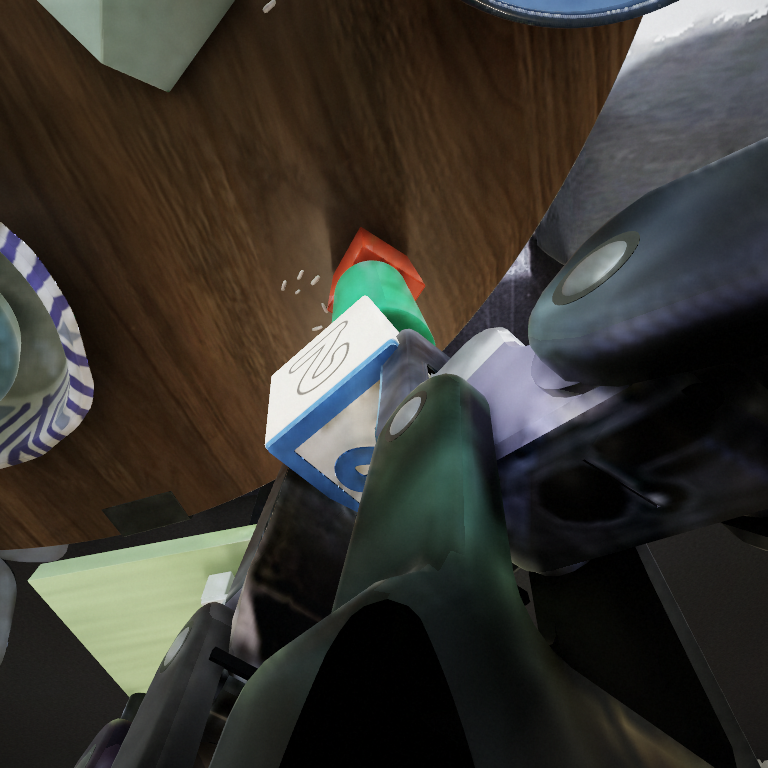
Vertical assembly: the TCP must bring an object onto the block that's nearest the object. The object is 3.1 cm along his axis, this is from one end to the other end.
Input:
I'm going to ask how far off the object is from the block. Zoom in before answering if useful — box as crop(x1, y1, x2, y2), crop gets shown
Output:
crop(260, 210, 520, 470)
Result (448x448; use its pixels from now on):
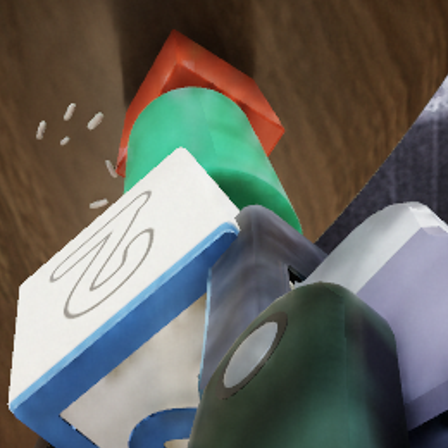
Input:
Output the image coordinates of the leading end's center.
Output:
(168,288)
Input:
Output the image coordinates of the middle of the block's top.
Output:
(212,261)
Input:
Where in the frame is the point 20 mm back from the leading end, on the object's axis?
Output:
(191,356)
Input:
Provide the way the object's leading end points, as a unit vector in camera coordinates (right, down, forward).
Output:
[-0.20, -0.44, 0.88]
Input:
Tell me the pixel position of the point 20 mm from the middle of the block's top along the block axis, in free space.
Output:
(222,324)
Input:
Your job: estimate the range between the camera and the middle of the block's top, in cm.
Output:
11.0 cm
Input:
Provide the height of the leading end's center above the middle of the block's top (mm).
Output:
4.9 mm
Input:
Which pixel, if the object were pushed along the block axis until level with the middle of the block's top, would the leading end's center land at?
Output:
(168,273)
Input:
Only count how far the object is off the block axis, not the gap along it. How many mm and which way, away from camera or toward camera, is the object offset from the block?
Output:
1.5 mm away from the camera.
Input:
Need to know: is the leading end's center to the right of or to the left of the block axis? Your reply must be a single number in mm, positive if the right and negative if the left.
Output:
-6.9
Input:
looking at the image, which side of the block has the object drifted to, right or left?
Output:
left
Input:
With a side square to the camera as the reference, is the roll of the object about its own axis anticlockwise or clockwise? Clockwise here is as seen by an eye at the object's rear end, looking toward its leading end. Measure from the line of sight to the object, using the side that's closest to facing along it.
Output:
anticlockwise
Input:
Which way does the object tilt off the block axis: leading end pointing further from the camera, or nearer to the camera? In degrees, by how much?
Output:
further, 0.2°
